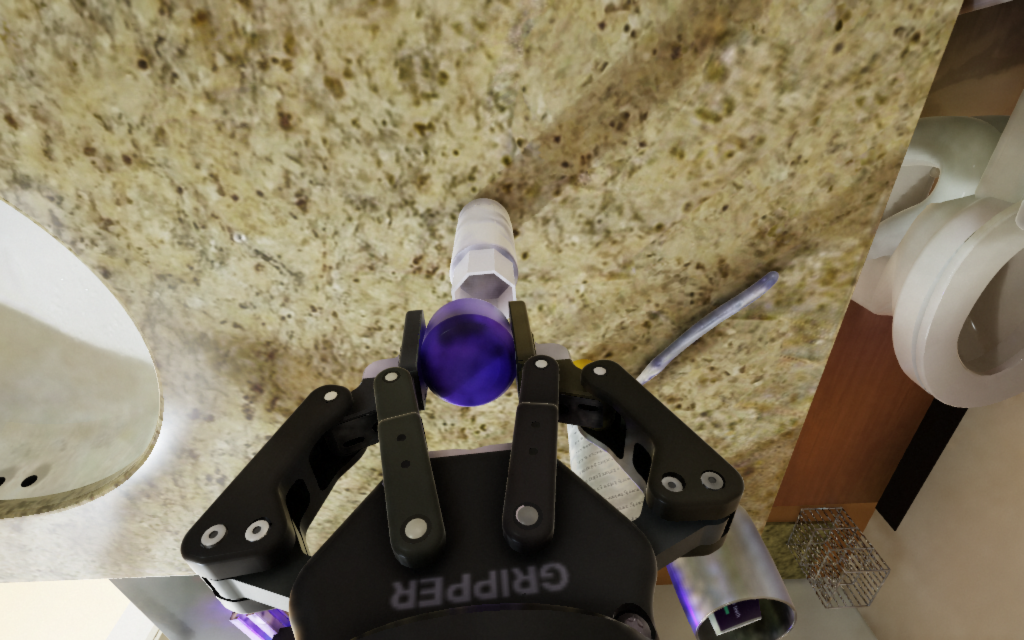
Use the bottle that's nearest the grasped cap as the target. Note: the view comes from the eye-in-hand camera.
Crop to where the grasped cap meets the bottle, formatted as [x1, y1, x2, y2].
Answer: [360, 210, 580, 430]
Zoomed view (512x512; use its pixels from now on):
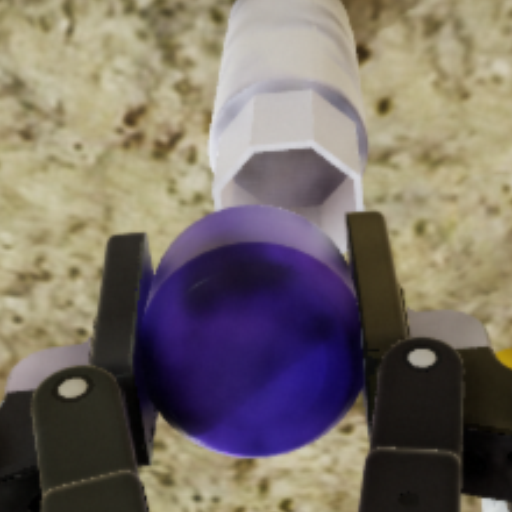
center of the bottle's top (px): (289, 210)
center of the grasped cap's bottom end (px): (253, 300)
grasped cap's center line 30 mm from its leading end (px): (249, 361)
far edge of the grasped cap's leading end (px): (250, 393)
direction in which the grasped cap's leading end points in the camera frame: [-0.06, -0.28, 0.96]
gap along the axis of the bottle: 25.8 mm
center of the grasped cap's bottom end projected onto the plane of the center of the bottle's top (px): (258, 232)
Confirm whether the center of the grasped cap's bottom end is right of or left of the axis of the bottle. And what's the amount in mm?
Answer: left, 6.0 mm
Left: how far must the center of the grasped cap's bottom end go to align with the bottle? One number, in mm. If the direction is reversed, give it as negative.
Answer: -6.0
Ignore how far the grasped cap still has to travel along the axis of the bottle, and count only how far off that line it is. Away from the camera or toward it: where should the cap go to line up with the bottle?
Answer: Toward it
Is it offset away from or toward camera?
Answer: Away
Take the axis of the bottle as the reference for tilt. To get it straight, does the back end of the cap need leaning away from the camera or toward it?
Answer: Away from the camera
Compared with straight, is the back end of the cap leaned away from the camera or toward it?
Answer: Toward the camera
